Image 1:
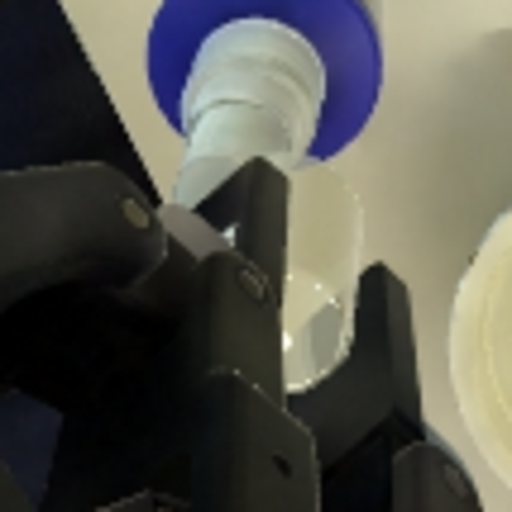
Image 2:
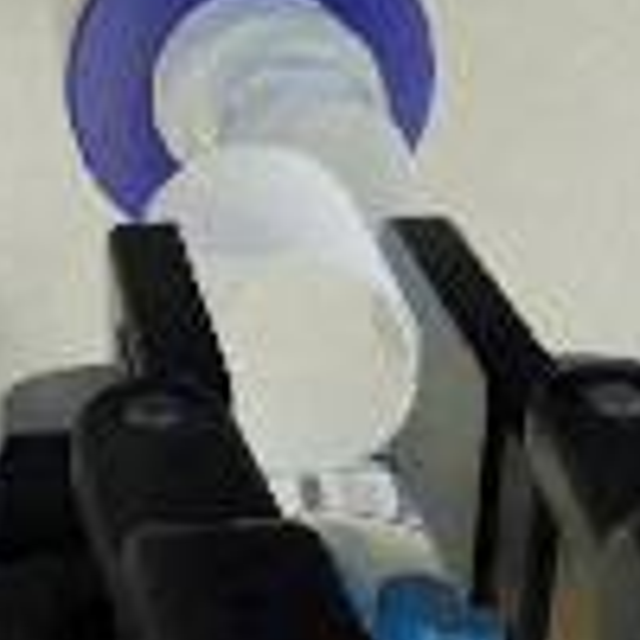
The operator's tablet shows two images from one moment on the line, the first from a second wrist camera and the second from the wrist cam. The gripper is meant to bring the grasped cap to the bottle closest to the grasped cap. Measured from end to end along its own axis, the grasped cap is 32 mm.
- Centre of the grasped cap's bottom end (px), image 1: (289, 218)
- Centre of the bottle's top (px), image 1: (221, 200)
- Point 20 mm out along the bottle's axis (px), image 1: (201, 270)
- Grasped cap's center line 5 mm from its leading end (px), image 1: (288, 233)
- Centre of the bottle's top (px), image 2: (333, 178)
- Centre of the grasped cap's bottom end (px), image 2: (248, 251)
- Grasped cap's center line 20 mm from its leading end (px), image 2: (283, 325)
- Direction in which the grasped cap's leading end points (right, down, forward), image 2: [-0.02, -0.35, 0.94]
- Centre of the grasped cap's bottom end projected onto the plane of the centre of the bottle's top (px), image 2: (245, 246)
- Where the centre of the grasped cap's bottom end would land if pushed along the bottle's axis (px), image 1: (291, 211)

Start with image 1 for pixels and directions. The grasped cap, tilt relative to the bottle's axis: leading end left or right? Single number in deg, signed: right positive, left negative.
-2

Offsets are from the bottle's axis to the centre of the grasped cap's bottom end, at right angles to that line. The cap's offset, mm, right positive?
12 mm

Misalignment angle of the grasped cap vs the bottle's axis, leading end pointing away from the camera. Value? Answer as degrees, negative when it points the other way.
4
